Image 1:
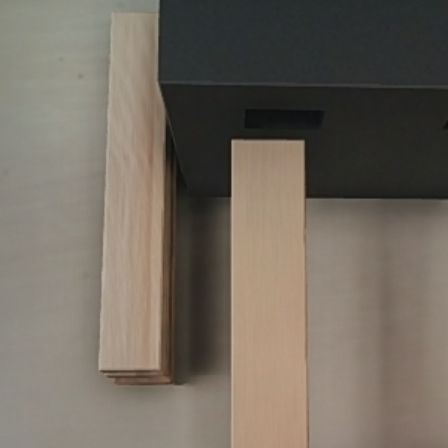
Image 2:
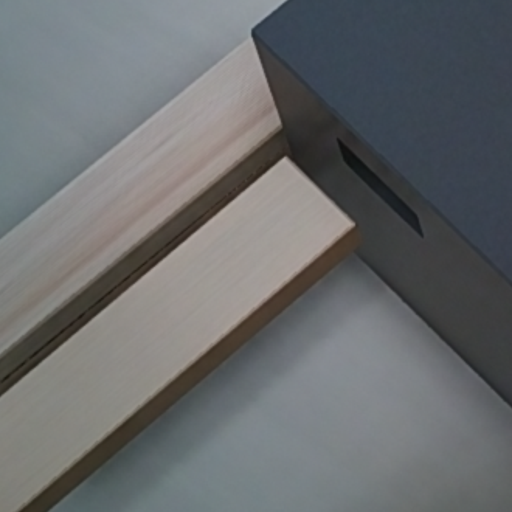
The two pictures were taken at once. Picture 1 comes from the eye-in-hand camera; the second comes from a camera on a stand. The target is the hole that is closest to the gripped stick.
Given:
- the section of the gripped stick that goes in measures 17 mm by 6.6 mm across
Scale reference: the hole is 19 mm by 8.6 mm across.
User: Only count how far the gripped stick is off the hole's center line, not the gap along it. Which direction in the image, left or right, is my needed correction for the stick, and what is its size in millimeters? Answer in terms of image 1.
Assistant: Right, 4 mm
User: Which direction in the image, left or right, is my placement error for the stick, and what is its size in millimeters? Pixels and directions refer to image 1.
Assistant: Left, 4 mm
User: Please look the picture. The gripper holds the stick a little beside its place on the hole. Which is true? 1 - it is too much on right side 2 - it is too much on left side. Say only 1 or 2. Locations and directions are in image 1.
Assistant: 2
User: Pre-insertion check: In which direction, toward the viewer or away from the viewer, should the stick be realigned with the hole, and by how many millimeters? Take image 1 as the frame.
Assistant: Away from the viewer, 2 mm
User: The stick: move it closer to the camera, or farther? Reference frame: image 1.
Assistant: Farther
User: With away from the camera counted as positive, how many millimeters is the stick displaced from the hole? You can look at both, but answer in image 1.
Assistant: -2 mm
